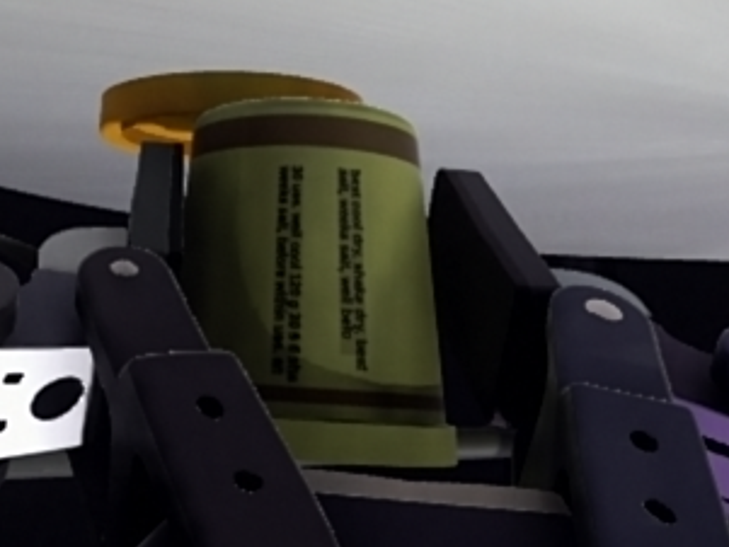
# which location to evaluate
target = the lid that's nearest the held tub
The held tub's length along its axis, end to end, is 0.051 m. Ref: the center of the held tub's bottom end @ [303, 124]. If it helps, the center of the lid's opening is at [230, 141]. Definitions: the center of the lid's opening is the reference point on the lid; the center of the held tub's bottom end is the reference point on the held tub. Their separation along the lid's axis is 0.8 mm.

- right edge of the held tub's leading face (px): [416, 128]
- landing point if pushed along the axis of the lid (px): [303, 120]

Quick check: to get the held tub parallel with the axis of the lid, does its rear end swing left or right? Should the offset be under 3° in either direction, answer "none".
none
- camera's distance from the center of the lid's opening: 19.5 cm

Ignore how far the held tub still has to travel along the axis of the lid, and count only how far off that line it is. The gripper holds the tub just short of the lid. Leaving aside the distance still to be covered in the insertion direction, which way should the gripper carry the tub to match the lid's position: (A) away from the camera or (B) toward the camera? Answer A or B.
A

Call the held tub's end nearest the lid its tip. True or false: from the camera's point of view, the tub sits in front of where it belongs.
True
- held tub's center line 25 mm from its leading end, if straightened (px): [303, 276]

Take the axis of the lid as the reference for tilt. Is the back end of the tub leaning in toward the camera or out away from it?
toward

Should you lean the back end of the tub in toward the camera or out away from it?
away
